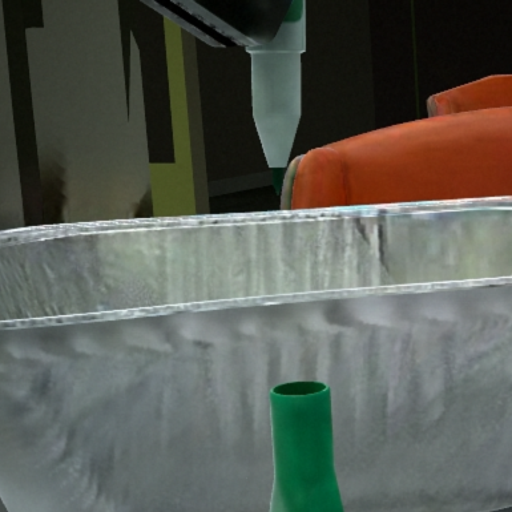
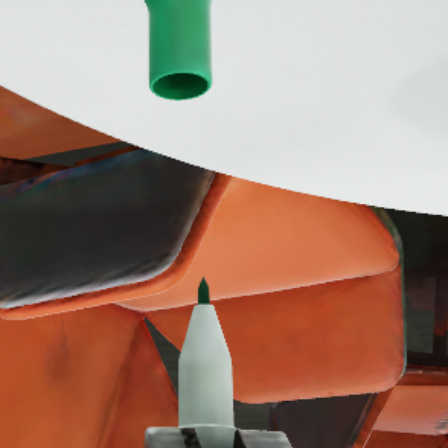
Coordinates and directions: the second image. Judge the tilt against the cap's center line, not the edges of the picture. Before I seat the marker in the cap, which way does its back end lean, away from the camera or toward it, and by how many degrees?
Away from the camera, by 3.4 degrees.
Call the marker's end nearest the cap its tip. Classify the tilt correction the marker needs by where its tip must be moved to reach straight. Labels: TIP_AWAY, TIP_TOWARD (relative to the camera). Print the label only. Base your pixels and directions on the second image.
TIP_AWAY
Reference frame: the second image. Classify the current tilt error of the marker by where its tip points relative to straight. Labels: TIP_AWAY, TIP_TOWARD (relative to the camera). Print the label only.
TIP_TOWARD
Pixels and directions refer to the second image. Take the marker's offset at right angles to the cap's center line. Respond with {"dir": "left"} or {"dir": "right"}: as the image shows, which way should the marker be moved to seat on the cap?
{"dir": "left"}
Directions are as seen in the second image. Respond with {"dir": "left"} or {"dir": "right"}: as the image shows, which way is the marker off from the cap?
{"dir": "right"}
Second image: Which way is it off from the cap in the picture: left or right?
Right
